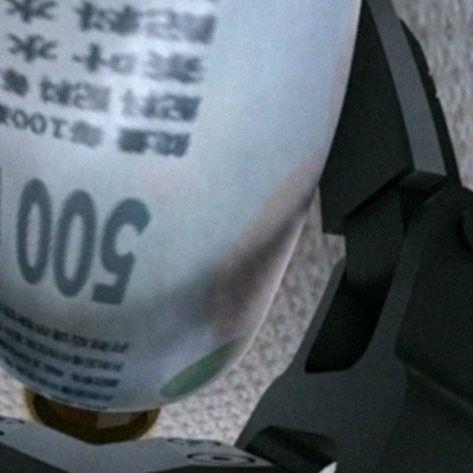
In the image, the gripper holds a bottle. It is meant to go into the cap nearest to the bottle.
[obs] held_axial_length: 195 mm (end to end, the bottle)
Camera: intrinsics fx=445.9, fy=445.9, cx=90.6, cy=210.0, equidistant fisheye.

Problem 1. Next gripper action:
Swing the bottle's back end 4° away from the camera, pivoting on its leading end. Shift the bottle 1 mm left and 4 mm toward the camera. Then guide it straight in.
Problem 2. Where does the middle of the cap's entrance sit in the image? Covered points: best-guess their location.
(94, 389)
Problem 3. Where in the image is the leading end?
(100, 373)
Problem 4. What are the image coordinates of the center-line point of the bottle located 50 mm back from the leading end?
(118, 235)
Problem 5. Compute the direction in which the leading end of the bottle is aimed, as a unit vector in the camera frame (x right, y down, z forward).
[-0.05, 0.78, 0.62]
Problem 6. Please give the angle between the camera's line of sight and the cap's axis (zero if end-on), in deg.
32°
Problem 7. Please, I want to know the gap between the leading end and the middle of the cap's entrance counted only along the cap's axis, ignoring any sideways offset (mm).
2 mm
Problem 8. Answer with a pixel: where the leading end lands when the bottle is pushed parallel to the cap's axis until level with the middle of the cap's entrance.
(99, 378)
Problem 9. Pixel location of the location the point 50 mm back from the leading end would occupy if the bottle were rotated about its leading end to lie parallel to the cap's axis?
(126, 225)
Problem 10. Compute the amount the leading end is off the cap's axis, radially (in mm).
4 mm
